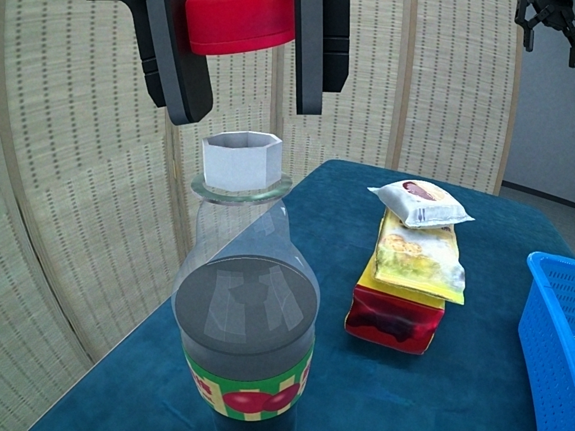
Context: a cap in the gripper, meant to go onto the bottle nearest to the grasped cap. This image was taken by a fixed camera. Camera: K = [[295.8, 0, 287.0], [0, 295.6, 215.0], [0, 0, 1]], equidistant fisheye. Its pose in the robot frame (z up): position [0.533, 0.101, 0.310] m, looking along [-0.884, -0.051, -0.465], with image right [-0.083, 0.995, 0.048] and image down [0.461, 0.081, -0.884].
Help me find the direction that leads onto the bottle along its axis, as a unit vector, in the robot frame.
[0.00, 0.00, -1.00]
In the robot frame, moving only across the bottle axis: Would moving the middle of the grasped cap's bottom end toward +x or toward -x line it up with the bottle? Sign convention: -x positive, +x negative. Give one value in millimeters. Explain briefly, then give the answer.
Move to the right ≈ -0.4 mm, along [-0.23, 0.97, 0.00]
Move further from the camera ≈ 0.2 mm, along [-0.97, -0.23, 0.00]
x: -0.4 × -0.23 + 0.2 × -0.97 = -0.1 mm
=> +0.1
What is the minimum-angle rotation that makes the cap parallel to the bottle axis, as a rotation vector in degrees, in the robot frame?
[-5, -20, 0]
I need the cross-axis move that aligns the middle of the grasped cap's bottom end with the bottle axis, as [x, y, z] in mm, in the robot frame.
[-0.1, -0.5, 0.0]
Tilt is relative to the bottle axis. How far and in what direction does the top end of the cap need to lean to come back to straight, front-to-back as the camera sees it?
19° away from the camera
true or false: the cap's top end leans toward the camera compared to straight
true
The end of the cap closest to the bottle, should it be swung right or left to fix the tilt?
It should be swung left.
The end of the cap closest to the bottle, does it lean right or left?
It leans right.
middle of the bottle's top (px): (241, 139)
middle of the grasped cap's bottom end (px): (244, 39)
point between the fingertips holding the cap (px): (247, 89)
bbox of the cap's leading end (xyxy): [191, 28, 298, 55]
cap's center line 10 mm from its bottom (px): (240, 7)
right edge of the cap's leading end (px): (297, 33)
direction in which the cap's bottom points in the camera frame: [0.07, 0.68, 0.73]
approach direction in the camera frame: [-0.05, 0.88, 0.47]
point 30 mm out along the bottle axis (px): (243, 41)
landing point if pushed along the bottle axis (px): (242, 139)
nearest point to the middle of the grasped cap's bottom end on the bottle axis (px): (243, 39)
